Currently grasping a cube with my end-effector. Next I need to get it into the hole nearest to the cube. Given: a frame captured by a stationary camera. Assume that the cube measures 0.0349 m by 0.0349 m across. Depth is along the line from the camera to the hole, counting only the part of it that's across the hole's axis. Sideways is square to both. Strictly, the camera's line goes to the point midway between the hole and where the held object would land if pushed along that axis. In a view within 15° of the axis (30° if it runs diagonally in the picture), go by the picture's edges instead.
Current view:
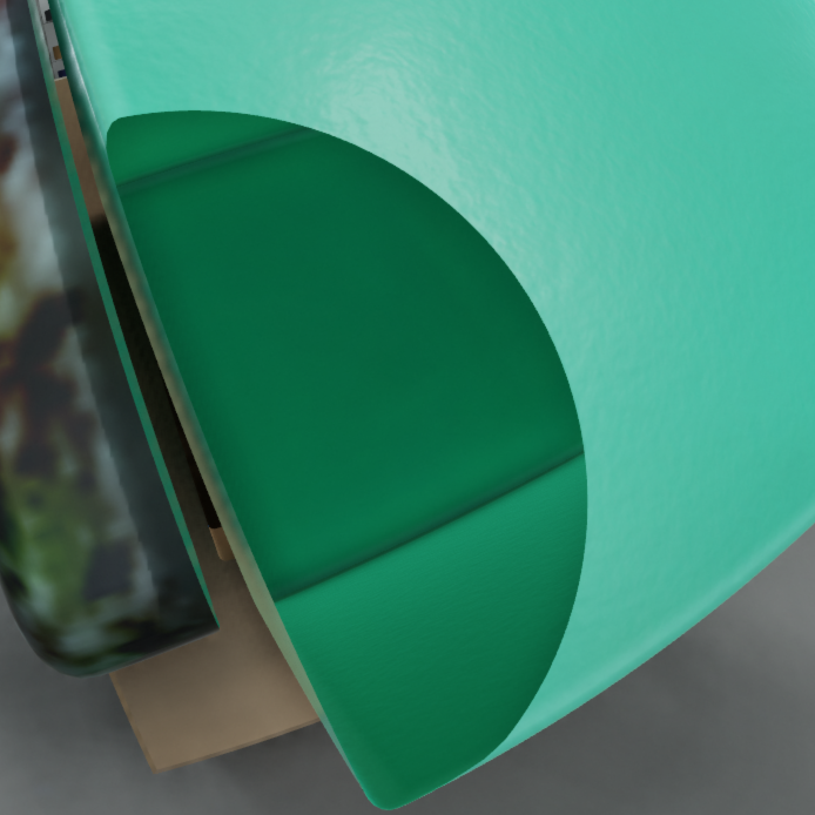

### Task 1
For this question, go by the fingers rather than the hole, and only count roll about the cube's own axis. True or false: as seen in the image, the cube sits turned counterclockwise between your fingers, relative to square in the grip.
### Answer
True
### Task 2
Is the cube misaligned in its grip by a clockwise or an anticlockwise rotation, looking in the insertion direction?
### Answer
Anticlockwise
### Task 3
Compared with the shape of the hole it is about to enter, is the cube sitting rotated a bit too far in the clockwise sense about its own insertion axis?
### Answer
No
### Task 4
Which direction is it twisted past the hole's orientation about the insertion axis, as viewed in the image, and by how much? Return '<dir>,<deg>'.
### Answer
counterclockwise,4
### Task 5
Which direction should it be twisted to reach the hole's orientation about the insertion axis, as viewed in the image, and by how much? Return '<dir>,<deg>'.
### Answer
clockwise,4
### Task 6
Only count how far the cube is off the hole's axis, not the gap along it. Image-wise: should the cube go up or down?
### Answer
Up
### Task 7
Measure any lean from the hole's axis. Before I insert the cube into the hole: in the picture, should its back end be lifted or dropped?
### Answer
Dropped
